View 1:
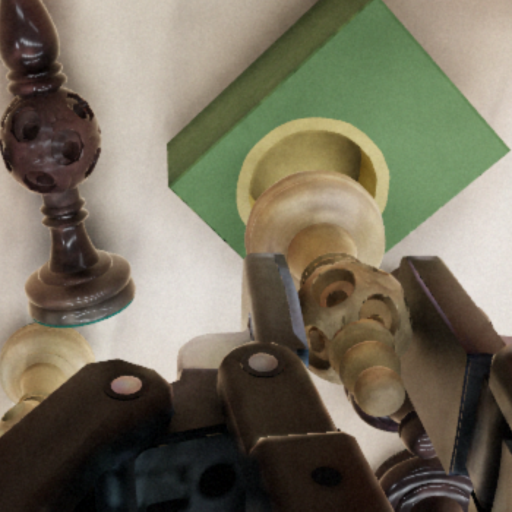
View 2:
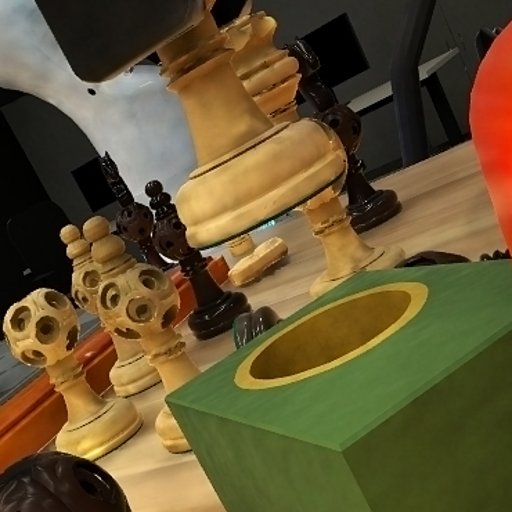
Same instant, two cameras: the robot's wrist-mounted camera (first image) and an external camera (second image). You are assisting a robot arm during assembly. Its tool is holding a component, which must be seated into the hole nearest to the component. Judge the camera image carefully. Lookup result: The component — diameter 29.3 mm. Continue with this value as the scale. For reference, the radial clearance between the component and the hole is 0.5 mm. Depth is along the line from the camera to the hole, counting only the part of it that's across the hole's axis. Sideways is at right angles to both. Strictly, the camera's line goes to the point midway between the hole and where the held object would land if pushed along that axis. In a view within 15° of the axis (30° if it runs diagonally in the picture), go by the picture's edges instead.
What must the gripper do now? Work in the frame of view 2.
Shift the component 3.8 mm to the near side. Then guide it straight in.
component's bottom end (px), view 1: (312, 232)
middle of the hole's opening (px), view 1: (312, 190)
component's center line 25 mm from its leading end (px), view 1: (332, 283)
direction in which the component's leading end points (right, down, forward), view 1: [0.00, -0.40, 0.91]
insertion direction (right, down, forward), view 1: [0.00, -0.40, 0.92]
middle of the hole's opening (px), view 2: (328, 333)
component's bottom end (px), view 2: (268, 211)
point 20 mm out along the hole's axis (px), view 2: (277, 230)
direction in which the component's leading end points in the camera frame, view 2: [0.47, 0.85, 0.23]
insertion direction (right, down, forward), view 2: [0.47, 0.85, 0.24]
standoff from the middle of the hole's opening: 23.1 mm
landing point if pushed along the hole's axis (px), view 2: (325, 328)
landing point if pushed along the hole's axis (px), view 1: (297, 195)

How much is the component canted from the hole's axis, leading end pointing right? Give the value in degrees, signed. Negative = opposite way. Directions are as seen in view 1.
0
